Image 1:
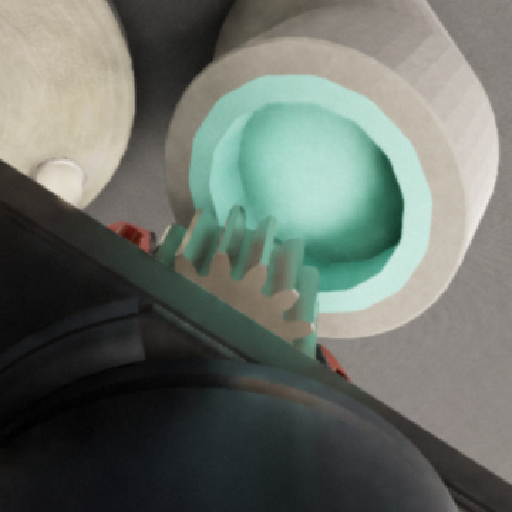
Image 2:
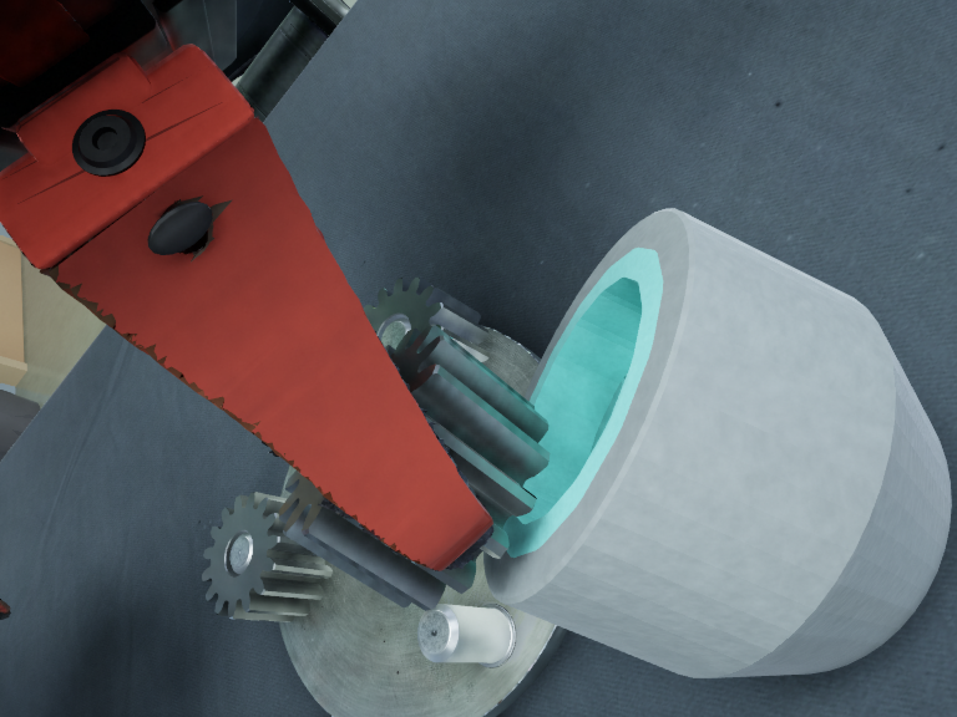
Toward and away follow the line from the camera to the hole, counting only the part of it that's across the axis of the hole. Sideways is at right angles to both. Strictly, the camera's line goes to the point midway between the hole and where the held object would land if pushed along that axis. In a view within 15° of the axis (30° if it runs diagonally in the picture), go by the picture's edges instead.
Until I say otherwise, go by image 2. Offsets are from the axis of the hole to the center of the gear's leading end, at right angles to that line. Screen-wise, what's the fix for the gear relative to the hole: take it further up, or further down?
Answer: Take it further up on the screen.

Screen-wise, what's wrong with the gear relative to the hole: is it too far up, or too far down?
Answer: It's too far down on the screen.

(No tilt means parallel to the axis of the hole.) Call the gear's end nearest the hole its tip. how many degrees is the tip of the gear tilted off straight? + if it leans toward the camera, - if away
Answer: -16°

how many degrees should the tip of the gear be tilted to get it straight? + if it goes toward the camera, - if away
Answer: +16°

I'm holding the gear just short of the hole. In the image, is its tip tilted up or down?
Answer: Down

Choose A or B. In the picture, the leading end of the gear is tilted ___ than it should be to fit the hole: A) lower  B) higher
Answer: A

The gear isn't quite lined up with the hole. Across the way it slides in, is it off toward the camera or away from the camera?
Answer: away

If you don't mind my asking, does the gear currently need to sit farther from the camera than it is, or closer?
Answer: closer
